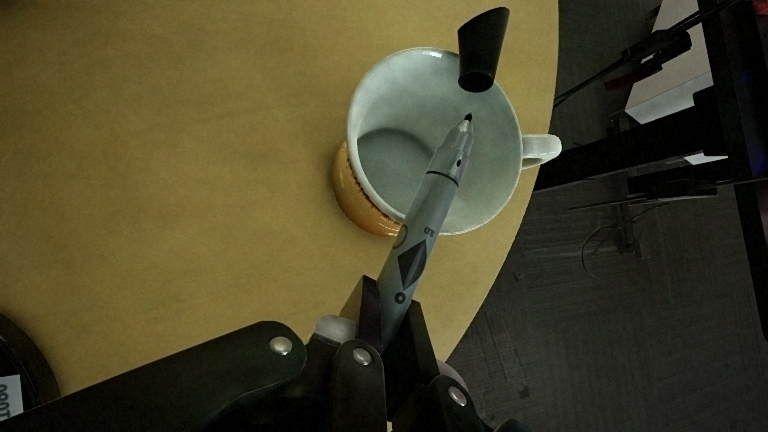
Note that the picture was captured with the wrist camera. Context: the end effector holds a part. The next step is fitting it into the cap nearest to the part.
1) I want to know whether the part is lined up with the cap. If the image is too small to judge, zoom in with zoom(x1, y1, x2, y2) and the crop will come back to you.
zoom(400, 40, 540, 180)
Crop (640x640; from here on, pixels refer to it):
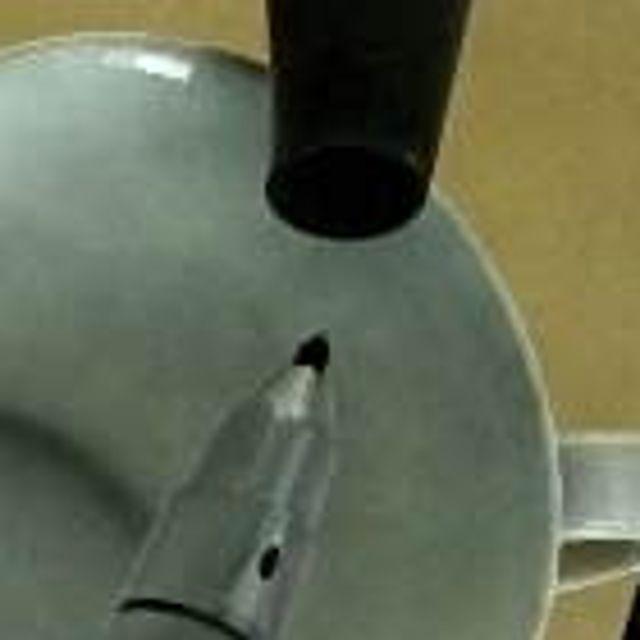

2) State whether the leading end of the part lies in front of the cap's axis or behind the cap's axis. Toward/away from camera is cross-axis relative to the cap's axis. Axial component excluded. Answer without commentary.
in front

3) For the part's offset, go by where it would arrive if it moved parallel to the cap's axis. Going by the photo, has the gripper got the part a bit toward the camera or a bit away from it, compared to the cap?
A bit toward the camera, 2 mm.

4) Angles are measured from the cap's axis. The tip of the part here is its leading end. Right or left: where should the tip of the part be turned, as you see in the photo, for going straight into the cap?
left

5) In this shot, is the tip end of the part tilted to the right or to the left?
It's tilted to the right.

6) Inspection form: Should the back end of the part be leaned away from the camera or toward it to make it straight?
The back end should be leaned 7° away from the camera.

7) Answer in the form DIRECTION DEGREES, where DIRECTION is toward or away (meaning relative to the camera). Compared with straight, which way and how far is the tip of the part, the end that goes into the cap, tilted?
away 7

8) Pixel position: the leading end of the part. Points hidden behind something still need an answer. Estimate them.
[325, 328]

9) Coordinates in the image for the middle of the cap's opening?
[345, 193]

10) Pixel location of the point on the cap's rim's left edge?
[275, 186]

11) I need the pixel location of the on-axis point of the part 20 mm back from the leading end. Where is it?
[252, 496]

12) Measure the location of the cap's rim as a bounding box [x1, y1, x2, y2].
[275, 145, 416, 236]

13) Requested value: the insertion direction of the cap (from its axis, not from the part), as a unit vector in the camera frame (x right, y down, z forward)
[0.24, -0.96, 0.14]

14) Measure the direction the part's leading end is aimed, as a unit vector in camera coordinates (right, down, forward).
[0.42, -0.88, 0.22]

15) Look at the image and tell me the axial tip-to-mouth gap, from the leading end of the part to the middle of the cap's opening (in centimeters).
1.6

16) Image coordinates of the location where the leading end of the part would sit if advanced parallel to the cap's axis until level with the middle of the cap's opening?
[357, 182]
